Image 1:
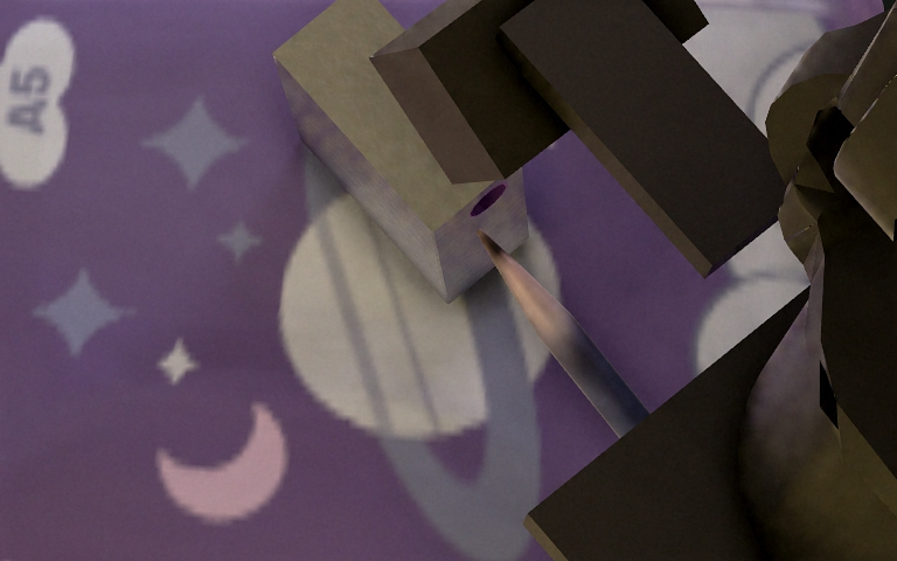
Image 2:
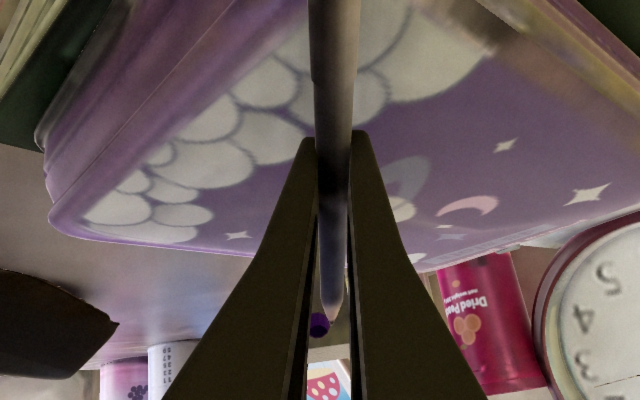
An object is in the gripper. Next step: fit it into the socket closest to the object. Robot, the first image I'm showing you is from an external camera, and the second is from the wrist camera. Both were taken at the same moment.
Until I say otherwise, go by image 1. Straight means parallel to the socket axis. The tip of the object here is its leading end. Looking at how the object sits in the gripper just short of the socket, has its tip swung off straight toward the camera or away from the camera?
Its tip has swung 11° toward the camera.
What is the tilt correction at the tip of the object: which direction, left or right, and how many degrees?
Left, 3°
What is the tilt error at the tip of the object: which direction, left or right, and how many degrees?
Right, 3°
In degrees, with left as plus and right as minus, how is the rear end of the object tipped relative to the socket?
+3°
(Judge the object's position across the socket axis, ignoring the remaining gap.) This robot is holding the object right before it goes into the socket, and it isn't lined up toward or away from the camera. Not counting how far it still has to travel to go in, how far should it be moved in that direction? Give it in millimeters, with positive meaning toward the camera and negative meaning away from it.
-1.8 mm
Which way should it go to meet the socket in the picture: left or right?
Right
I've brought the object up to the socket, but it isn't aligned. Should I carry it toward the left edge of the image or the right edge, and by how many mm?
The right edge, 5.0 mm
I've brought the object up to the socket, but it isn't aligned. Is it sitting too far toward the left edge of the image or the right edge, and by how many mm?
The left edge, 5.0 mm
